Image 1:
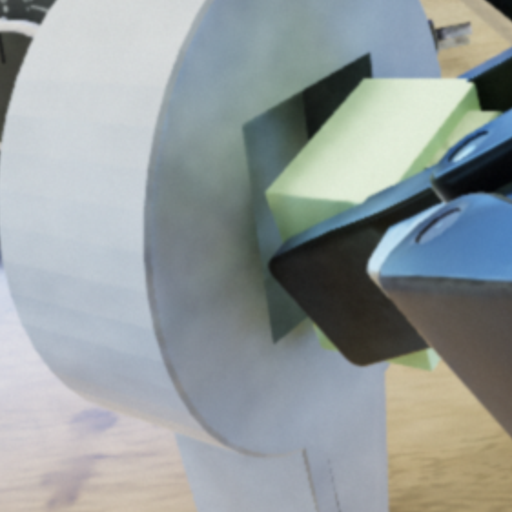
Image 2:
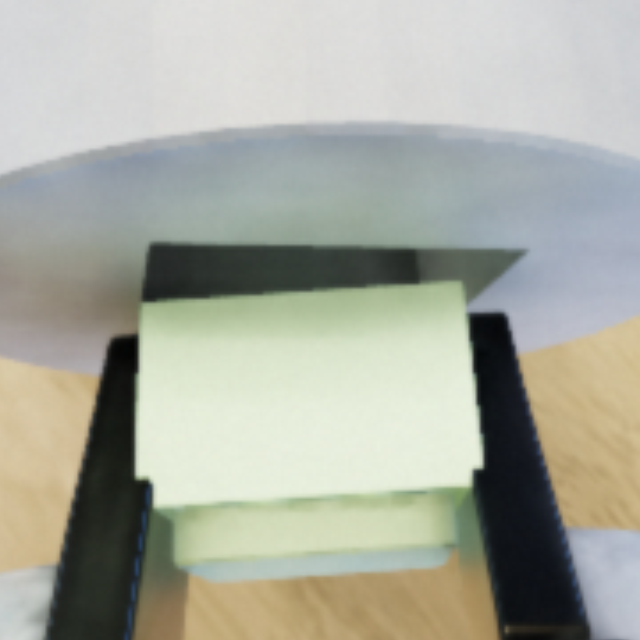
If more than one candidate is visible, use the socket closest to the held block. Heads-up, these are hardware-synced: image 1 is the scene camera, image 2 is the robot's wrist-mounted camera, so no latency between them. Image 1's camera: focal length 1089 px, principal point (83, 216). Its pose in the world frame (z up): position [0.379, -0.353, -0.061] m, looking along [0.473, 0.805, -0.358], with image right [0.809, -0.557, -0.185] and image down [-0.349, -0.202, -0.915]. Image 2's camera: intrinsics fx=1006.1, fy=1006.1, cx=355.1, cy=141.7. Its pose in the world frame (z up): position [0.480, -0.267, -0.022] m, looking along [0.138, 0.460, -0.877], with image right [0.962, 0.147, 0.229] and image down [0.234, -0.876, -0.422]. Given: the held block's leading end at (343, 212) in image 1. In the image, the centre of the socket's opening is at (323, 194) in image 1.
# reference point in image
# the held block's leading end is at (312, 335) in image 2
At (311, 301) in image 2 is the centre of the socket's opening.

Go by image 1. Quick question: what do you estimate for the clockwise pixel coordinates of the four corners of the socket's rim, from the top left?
(241, 124), (370, 51), (389, 250), (273, 345)

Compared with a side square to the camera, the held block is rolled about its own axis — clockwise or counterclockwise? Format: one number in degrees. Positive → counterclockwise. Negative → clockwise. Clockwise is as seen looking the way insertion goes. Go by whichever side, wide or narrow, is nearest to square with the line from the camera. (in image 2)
3.0

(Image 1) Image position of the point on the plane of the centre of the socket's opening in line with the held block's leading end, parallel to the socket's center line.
(326, 210)

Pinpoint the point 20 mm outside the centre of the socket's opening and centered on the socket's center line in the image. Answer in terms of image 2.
(320, 492)

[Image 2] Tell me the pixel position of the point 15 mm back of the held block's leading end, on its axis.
(318, 475)

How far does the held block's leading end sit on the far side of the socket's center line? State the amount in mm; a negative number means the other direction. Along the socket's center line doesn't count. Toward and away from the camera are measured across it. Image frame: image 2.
3.1

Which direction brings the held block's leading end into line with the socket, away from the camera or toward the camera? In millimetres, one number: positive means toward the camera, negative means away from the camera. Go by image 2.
3.1

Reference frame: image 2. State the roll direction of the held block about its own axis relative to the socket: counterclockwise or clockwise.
counterclockwise

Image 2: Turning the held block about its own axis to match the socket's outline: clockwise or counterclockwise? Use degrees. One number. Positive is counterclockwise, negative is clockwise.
-14.5

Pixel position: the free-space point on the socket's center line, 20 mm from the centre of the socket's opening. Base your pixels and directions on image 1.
(438, 208)

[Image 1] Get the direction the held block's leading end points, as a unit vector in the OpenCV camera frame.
[-0.71, -0.09, 0.70]

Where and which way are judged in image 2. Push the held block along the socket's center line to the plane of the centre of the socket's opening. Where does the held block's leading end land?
(310, 309)
